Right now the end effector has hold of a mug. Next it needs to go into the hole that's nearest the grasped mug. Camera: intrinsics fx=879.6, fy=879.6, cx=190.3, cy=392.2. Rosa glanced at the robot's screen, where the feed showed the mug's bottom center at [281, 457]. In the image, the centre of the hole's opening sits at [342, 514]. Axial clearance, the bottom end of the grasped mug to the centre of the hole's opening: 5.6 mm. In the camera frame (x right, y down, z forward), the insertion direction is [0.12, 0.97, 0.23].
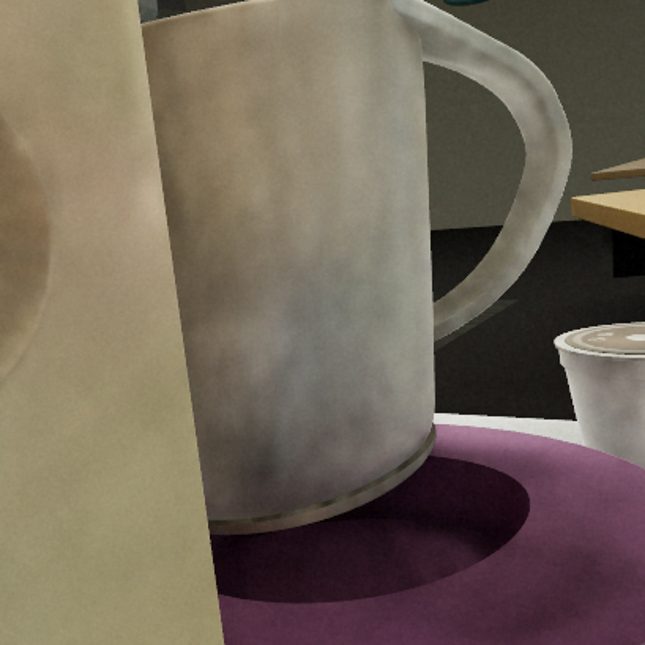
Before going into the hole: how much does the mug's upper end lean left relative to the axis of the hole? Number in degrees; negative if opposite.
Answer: 2

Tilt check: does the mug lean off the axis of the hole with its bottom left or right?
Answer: right

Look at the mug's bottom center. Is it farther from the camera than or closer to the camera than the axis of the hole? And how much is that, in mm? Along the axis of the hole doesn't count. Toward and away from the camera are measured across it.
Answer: farther, 27.0 mm

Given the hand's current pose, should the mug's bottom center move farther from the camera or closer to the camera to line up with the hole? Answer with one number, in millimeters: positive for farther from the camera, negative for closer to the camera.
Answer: -27.0

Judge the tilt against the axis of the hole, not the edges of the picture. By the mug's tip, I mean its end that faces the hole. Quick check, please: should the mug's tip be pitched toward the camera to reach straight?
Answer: Yes

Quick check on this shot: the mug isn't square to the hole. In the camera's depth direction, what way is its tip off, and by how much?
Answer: Away from the camera, 5°

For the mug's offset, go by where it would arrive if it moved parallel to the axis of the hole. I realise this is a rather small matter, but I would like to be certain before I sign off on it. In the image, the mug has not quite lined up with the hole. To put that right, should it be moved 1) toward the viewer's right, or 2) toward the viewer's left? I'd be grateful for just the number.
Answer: 1

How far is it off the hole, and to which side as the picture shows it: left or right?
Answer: 13.3 mm to the left
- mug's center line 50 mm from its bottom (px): [253, 264]
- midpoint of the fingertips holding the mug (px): [78, 157]
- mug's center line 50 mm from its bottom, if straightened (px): [261, 260]
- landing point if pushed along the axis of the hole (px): [283, 478]
